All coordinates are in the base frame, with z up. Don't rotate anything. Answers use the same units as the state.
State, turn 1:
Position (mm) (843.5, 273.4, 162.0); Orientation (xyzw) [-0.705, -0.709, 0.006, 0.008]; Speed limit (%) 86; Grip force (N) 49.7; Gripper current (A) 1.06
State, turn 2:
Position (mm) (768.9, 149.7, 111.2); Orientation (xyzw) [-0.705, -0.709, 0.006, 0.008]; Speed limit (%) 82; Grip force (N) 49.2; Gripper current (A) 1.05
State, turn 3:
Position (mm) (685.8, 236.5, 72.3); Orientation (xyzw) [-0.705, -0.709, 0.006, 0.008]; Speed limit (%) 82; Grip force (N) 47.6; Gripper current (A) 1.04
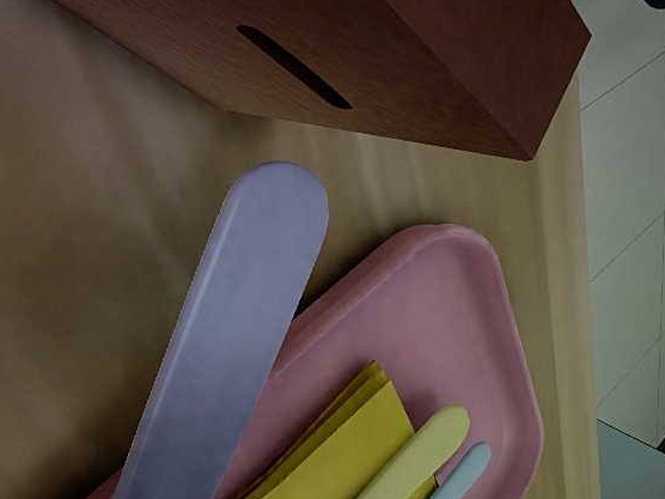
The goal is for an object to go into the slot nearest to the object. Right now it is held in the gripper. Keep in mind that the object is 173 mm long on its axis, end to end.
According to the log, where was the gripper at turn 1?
(843.5, 273.4, 162.0)

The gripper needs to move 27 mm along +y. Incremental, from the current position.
(0.0, 27.0, 0.0)
